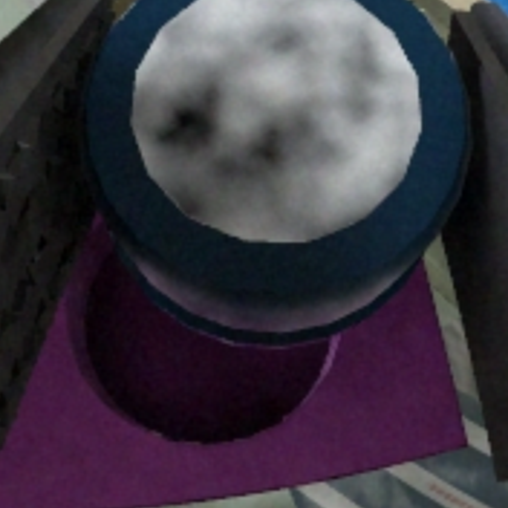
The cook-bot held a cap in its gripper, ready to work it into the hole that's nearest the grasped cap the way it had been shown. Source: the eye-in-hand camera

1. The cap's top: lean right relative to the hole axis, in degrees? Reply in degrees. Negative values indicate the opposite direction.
-0.6
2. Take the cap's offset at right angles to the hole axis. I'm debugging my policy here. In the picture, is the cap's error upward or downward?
Upward
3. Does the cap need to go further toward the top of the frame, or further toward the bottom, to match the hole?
Further toward the bottom
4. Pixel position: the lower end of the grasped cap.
(270,184)
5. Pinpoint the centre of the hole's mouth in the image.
(202,306)
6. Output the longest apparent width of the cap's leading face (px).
327 px
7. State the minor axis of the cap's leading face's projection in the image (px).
307 px
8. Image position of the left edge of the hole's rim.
(64,300)
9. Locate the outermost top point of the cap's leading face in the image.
(268,40)
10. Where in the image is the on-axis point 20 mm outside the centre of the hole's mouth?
(194,278)
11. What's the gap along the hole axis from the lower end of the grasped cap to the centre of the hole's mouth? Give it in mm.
Hard to tell from nearly end-on: roughly 25 to 38 mm. A side view would settle it.
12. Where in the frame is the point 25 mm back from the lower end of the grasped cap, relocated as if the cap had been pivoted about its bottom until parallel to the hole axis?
(279,94)
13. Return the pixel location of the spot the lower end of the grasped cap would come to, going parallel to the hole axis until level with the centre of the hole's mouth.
(264,241)
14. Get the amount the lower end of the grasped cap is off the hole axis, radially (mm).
14.6 mm
